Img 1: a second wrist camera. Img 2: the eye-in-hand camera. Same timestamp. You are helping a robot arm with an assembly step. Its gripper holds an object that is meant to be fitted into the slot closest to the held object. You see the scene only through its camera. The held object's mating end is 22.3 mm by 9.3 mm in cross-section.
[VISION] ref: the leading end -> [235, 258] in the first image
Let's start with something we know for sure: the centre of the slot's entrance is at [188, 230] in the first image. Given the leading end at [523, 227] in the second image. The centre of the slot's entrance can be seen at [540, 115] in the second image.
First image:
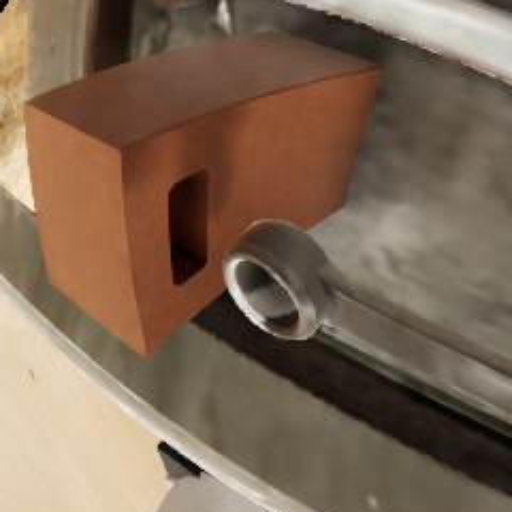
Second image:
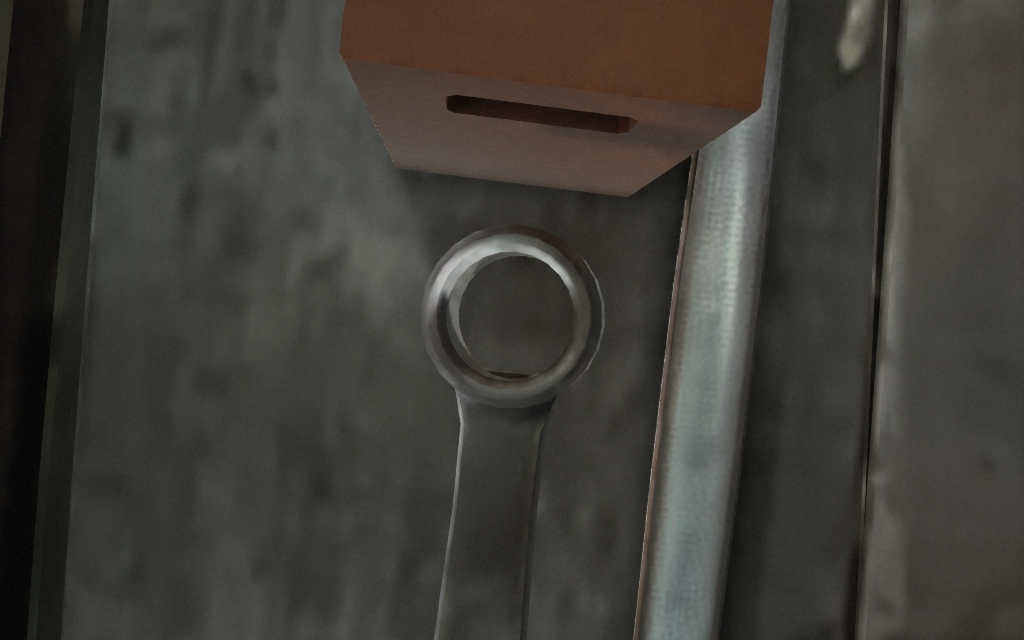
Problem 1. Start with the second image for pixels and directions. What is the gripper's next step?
Roll the object 12° clockwise, as seen from its rear end. Then push it straight in.
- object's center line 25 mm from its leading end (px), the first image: [339, 313]
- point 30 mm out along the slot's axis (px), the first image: [298, 291]
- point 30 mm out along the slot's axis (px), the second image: [512, 354]
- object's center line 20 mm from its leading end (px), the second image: [506, 386]
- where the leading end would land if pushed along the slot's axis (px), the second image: [536, 114]
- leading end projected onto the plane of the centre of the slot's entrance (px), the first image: [188, 232]
